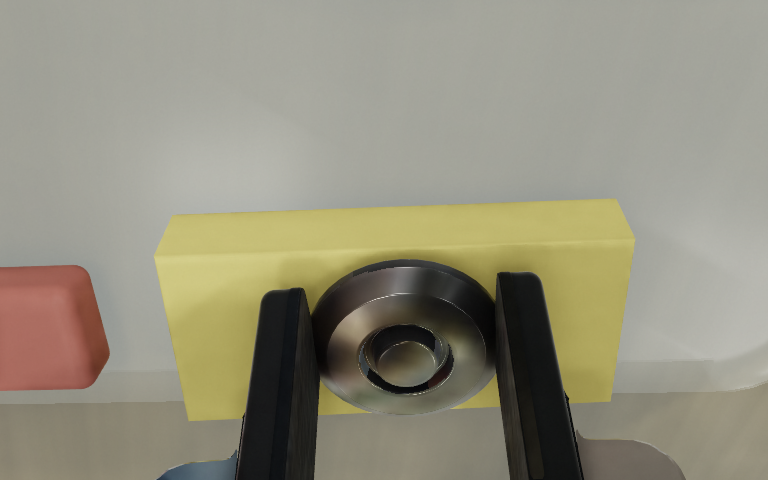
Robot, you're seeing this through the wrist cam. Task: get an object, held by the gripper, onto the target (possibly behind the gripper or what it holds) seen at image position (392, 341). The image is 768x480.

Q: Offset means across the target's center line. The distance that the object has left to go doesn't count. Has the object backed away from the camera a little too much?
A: No
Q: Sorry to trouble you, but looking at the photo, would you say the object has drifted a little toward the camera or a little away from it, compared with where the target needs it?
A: toward
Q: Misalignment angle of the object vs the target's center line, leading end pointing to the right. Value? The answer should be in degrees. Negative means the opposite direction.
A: -1
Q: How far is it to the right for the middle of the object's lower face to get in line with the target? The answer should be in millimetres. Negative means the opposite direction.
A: -2.3
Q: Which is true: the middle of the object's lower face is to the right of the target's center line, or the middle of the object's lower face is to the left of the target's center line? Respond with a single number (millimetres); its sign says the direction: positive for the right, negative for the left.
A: 2.3
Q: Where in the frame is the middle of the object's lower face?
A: (405, 338)
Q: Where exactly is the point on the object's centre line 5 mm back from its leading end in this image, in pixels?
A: (406, 358)
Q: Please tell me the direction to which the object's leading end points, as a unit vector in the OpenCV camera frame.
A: [0.01, -0.55, 0.83]
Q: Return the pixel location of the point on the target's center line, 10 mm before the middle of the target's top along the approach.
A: (391, 382)
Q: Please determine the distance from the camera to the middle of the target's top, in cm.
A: 13.3 cm
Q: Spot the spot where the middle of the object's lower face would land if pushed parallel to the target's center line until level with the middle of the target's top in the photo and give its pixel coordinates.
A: (405, 330)
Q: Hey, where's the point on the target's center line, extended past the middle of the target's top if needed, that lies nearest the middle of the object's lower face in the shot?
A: (392, 349)
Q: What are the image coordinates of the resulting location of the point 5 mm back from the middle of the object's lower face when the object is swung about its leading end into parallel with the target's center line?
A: (405, 359)
